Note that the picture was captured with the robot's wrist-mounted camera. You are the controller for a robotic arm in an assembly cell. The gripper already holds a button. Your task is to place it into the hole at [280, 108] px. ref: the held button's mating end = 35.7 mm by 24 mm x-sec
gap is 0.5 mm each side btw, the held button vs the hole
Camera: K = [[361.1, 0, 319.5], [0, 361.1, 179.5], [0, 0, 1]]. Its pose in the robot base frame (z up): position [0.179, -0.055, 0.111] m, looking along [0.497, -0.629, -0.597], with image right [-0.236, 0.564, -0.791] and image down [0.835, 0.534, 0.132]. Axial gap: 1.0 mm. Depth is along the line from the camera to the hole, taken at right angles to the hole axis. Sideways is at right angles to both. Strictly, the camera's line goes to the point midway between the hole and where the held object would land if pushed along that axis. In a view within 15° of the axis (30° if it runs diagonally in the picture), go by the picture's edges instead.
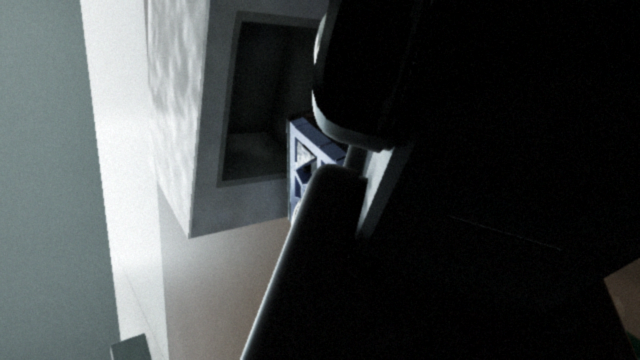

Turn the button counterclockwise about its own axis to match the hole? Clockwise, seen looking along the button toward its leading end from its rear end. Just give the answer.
No
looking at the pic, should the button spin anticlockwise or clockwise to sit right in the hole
clockwise
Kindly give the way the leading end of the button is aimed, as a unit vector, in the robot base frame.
[0.00, -1.00, 0.00]
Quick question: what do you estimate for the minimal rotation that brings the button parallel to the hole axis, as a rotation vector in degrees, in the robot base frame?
[0, 0, 0]
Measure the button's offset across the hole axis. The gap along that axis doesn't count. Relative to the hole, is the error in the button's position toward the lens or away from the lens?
Away from the lens
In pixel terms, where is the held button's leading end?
[321, 160]
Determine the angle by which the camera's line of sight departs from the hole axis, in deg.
39
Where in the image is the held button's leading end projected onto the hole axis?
[283, 109]
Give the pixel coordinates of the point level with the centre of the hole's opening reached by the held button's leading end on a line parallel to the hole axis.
[318, 158]
